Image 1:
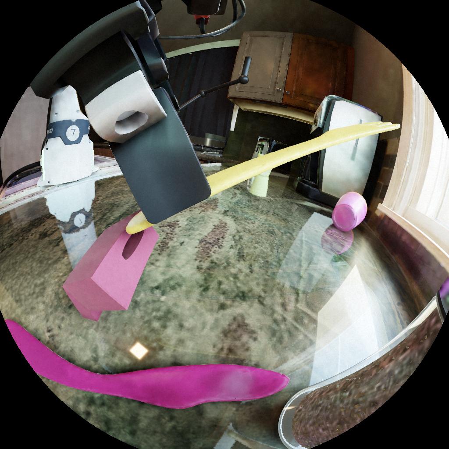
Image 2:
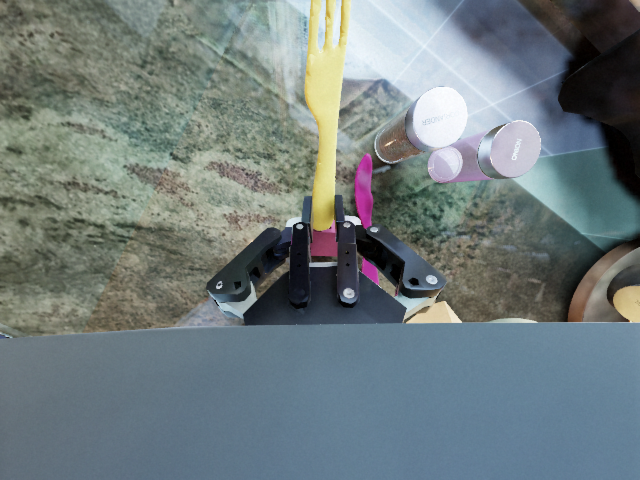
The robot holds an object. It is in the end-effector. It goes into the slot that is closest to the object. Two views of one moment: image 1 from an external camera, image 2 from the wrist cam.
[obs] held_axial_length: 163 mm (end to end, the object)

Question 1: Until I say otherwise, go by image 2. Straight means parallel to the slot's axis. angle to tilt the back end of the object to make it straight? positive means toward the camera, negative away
-2°

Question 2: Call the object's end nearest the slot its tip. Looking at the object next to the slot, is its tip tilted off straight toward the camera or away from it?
Its tip is tilted off away from the camera.

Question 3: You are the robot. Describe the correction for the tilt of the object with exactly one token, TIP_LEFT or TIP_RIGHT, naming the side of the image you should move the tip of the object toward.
TIP_LEFT

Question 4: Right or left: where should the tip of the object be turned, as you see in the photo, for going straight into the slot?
left

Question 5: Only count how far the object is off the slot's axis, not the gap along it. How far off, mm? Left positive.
-1.5 mm

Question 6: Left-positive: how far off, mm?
-1.5 mm

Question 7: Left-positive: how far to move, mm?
1.5 mm

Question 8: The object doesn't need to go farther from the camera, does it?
Yes, it does.

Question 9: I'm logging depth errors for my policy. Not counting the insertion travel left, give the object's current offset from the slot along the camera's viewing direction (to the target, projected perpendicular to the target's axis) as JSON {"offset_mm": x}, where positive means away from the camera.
{"offset_mm": -7.4}

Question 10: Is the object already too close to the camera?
Yes
